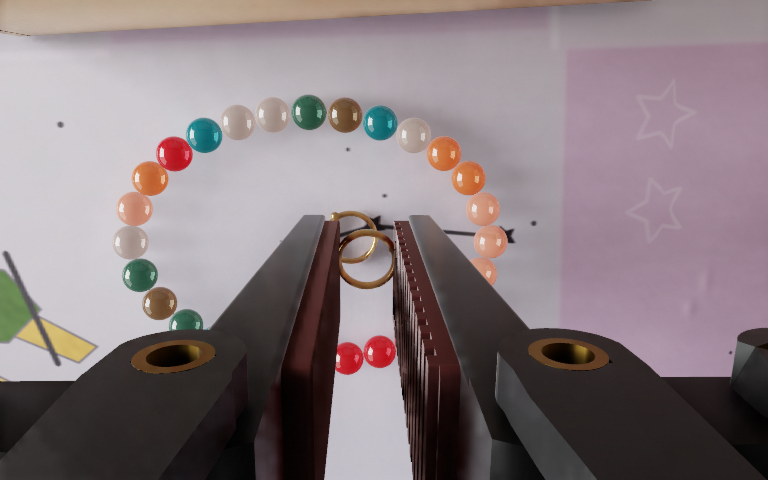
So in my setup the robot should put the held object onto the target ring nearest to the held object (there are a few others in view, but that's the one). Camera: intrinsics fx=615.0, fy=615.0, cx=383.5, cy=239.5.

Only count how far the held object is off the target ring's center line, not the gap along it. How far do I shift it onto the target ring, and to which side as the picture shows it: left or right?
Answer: 4 mm to the left

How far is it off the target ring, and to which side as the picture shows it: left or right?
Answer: 4 mm to the right

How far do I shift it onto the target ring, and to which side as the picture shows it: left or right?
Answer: 4 mm to the left
